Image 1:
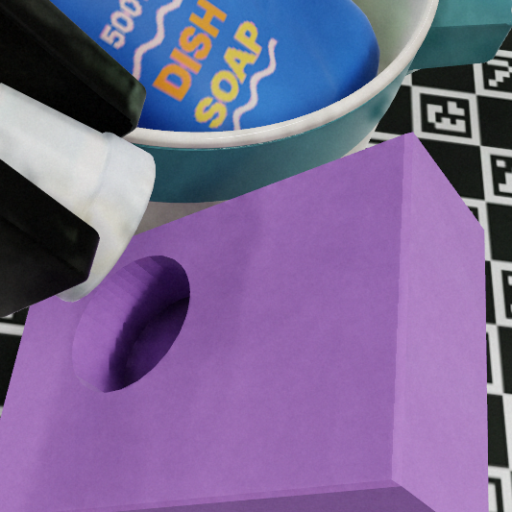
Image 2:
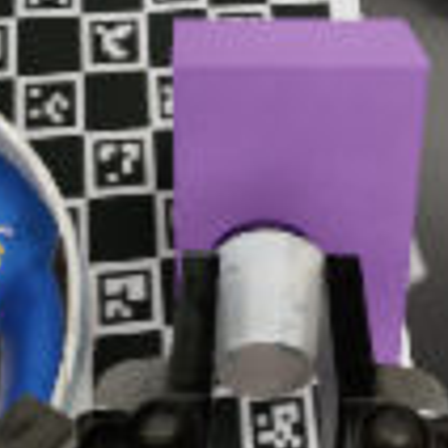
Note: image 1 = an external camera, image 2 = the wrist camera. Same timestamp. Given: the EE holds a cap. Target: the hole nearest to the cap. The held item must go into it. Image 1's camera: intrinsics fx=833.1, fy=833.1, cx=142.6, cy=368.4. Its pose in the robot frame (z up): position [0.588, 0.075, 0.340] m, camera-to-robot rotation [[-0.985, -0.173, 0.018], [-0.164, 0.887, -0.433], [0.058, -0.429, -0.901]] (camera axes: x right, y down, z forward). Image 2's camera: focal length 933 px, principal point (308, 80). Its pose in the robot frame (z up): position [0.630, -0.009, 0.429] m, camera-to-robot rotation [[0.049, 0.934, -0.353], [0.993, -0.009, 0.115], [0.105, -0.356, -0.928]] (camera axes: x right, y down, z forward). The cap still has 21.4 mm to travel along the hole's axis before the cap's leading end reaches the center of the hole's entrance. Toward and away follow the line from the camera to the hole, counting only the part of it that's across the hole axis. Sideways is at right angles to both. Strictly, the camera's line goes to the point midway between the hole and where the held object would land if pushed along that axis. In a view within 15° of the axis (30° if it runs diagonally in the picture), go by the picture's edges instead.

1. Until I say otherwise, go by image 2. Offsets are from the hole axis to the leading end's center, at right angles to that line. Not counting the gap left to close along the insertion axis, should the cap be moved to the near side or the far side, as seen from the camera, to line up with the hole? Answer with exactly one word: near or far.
far
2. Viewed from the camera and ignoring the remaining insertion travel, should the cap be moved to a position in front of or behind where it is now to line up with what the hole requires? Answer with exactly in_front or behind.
behind
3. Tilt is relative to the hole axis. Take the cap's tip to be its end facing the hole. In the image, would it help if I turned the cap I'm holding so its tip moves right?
No
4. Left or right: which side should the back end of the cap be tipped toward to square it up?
Right
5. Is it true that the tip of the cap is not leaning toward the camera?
No
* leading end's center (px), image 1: (108, 229)
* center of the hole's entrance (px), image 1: (128, 321)
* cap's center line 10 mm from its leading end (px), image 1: (51, 194)
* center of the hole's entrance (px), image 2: (262, 270)
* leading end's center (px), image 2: (267, 269)
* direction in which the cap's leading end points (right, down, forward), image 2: [-0.02, -0.63, 0.78]
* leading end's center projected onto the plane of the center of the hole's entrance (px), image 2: (260, 214)
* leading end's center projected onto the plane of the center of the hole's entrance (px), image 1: (196, 298)
